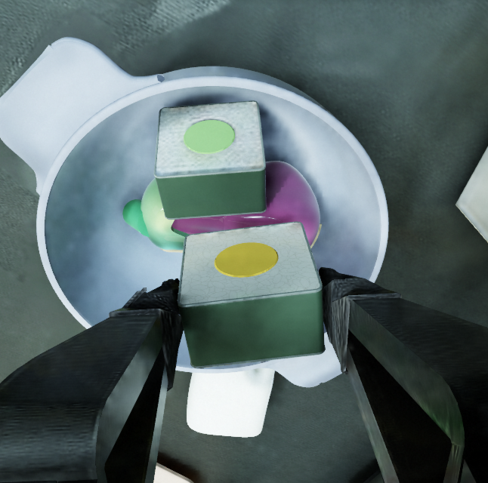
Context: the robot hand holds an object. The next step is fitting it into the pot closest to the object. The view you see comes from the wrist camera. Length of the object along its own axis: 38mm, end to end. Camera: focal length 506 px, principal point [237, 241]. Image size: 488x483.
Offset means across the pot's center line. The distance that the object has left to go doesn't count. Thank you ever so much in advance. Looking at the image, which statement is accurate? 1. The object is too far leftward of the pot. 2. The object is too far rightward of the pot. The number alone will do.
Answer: 2
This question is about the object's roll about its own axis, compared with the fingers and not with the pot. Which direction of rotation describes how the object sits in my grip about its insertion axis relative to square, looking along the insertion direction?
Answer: Counterclockwise
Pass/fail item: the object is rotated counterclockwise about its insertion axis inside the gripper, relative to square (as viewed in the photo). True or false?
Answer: True
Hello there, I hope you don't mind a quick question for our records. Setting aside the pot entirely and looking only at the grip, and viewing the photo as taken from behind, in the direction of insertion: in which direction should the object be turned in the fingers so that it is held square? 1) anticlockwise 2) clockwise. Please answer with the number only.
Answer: 2
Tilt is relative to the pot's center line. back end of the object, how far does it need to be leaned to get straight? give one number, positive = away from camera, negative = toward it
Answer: +3°
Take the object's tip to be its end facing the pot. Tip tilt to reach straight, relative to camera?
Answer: 3° toward the camera.
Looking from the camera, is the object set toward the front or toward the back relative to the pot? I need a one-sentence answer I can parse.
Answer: It is set toward the front.
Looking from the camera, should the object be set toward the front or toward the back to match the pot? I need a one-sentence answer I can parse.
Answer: It should be set toward the back.
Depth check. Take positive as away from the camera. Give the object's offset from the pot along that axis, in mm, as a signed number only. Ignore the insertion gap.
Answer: -1.1
